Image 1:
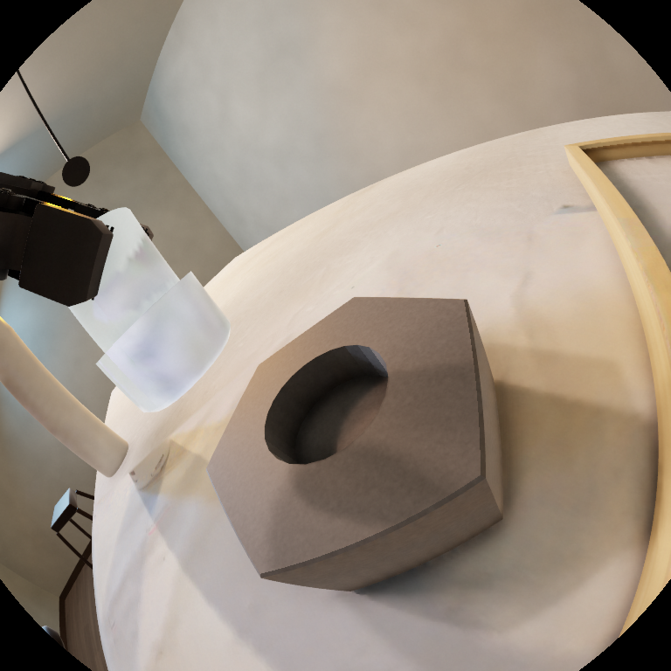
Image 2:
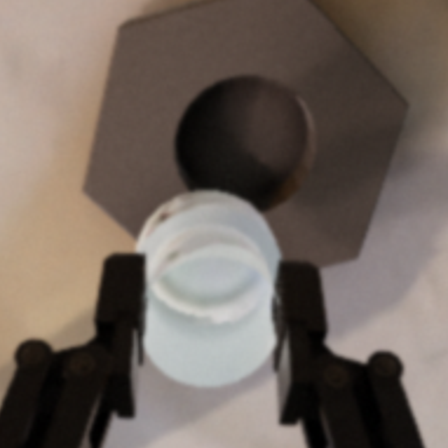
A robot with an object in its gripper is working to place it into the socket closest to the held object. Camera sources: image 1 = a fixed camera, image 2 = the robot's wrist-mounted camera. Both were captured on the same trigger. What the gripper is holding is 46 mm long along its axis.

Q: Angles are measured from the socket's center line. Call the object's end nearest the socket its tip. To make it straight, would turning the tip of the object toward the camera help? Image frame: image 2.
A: Yes

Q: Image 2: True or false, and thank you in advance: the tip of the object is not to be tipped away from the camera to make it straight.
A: True

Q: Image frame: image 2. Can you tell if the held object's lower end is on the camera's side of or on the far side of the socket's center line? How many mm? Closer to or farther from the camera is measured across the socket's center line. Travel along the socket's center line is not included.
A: far side, 20.6 mm

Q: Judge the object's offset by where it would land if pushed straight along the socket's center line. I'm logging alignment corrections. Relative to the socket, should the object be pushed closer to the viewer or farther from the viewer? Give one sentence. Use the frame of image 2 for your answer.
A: It should be pushed closer to the viewer.
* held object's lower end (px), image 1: (187, 368)
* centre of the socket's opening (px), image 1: (319, 398)
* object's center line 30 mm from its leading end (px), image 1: (119, 289)
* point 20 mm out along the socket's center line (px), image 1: (274, 353)
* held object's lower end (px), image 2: (205, 257)
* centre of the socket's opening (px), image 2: (245, 146)
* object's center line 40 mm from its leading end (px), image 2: (208, 316)
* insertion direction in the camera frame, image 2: [0.05, -0.38, 0.92]
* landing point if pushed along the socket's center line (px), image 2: (202, 221)
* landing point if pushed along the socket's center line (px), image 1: (254, 425)

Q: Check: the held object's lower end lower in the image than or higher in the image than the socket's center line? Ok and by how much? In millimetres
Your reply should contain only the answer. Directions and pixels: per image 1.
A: lower, 19.6 mm

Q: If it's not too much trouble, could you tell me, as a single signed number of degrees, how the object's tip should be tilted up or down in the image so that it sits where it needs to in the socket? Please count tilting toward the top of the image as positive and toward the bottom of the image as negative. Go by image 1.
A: +3°

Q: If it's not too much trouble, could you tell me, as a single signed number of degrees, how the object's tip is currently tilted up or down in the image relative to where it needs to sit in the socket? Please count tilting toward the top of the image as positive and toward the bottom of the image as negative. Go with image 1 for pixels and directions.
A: -3°
